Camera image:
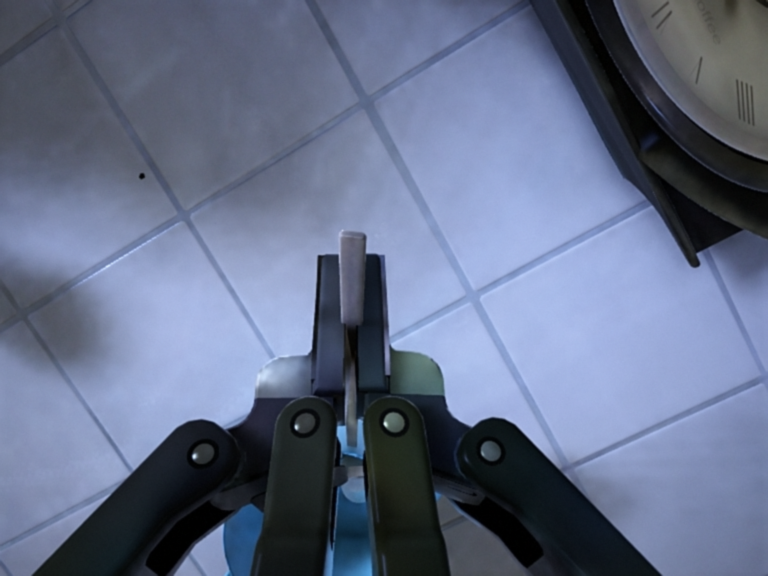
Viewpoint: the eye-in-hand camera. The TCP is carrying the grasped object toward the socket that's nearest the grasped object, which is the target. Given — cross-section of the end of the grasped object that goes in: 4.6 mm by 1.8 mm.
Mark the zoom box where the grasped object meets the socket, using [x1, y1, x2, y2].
[300, 410, 400, 510]
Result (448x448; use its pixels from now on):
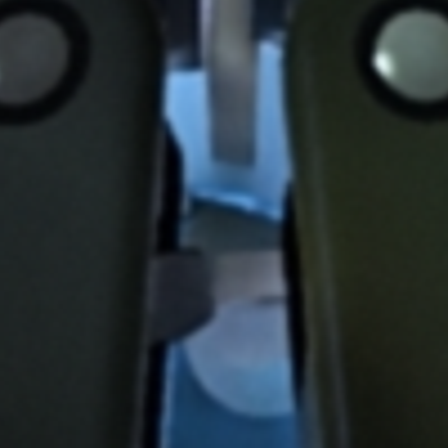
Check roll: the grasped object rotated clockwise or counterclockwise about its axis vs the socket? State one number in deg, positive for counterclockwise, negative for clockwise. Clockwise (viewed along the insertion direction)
-9
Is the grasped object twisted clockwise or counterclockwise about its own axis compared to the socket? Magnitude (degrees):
clockwise, 9°
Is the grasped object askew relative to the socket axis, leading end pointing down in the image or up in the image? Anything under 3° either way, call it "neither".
up
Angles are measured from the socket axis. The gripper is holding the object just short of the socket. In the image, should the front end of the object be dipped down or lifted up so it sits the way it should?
down
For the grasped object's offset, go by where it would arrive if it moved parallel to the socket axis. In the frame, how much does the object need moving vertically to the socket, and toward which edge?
6.2 mm, toward the bottom edge
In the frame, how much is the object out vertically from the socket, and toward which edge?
6.2 mm, toward the top edge
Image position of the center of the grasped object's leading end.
(232, 160)
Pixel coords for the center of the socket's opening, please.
(253, 277)
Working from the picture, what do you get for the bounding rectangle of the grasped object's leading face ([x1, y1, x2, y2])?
[209, 151, 255, 169]
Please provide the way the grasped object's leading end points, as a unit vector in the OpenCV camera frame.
[-0.05, 0.46, 0.89]
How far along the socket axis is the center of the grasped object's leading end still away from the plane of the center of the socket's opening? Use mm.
Unclear from nearly end-on: probably 3 to 32 mm. A side view would settle it.
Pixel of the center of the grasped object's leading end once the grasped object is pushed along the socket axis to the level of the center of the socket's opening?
(246, 218)
